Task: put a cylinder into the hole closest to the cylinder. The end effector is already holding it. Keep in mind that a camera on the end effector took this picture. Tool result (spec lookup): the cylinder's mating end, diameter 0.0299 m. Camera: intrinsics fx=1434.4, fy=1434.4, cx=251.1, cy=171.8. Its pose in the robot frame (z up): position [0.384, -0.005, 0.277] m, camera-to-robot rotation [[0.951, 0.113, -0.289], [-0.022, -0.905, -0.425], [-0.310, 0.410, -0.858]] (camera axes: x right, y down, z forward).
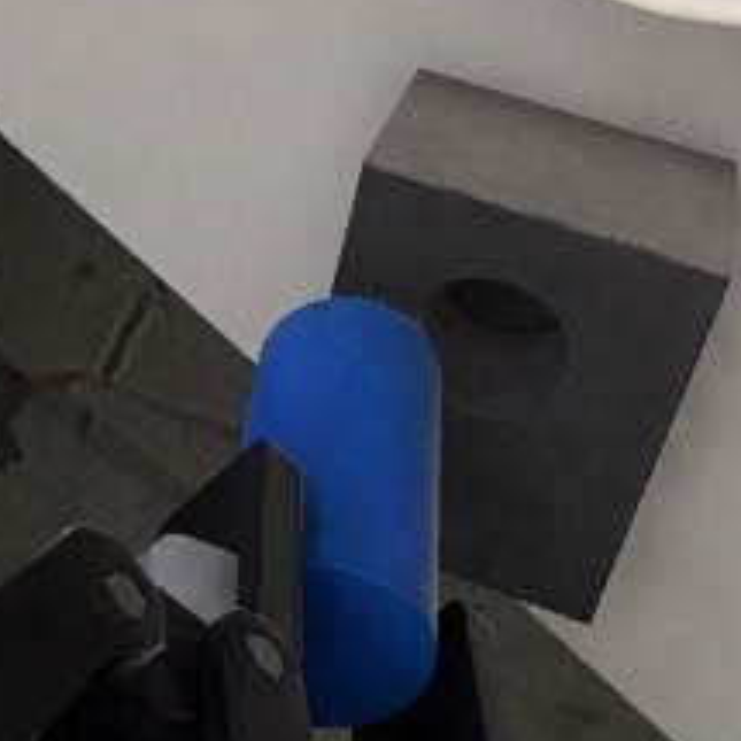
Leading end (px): (348, 370)
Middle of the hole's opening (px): (486, 350)
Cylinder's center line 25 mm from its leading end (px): (339, 472)
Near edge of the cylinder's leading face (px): (375, 299)
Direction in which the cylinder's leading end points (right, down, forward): [0.12, -0.49, 0.87]
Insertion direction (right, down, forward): [0.31, -0.41, 0.86]
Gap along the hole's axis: 34.8 mm
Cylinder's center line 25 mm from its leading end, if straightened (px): (306, 459)
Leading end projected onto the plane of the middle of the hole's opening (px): (396, 271)
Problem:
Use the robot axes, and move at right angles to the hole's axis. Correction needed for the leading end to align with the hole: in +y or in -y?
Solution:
-y
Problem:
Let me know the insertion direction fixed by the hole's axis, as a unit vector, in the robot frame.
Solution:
[0.00, 0.00, -1.00]
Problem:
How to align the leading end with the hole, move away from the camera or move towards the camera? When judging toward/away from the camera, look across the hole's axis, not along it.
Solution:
Away
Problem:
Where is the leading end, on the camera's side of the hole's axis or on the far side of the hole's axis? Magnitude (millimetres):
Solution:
Camera's side, 8.6 mm
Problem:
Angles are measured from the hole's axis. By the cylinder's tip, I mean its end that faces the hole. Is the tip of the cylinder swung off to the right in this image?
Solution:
No.
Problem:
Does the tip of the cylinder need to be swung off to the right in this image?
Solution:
Yes.
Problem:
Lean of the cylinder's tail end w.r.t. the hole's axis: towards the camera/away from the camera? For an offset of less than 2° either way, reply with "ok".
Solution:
ok
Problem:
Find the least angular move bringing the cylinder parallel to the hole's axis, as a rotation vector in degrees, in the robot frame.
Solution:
[-4, -11, 0]
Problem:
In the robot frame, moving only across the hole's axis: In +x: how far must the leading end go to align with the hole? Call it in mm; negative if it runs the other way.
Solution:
17.4
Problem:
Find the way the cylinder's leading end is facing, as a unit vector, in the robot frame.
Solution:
[-0.19, 0.07, -0.98]
